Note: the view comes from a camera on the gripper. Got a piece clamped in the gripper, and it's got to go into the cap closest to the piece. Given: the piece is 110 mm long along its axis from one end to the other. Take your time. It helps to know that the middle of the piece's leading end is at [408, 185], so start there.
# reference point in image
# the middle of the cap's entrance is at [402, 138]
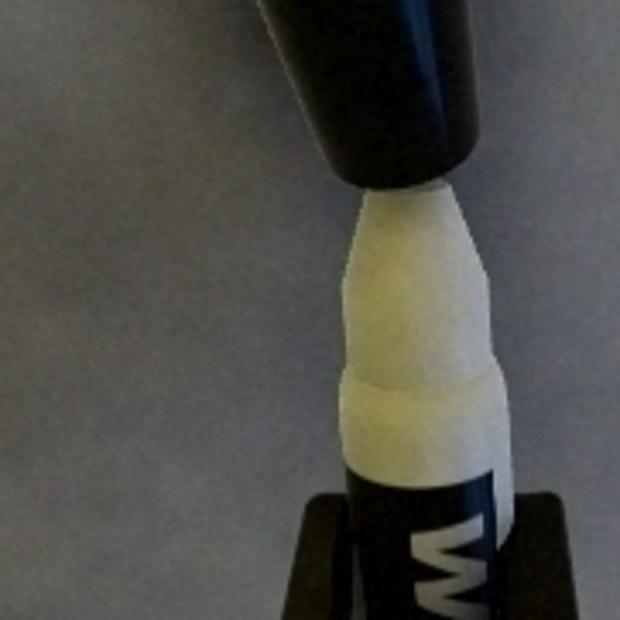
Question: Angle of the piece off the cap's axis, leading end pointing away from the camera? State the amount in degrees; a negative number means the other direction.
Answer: 26
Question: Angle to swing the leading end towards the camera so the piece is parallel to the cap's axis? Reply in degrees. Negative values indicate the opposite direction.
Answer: 26
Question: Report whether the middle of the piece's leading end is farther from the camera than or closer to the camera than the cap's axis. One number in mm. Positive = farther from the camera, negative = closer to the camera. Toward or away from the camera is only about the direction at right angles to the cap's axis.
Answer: -1
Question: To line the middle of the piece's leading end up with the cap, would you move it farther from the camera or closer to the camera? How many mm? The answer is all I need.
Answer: 1 mm farther
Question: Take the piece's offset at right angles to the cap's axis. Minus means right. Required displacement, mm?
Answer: -1 mm
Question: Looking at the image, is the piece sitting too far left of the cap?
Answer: Yes
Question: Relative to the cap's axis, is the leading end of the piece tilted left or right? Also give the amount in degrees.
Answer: 11° right
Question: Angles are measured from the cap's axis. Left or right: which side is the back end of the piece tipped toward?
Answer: Left
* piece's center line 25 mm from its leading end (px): [423, 418]
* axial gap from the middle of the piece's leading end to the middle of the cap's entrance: 5 mm
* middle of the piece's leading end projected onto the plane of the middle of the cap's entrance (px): [396, 143]
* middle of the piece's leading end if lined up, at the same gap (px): [413, 180]
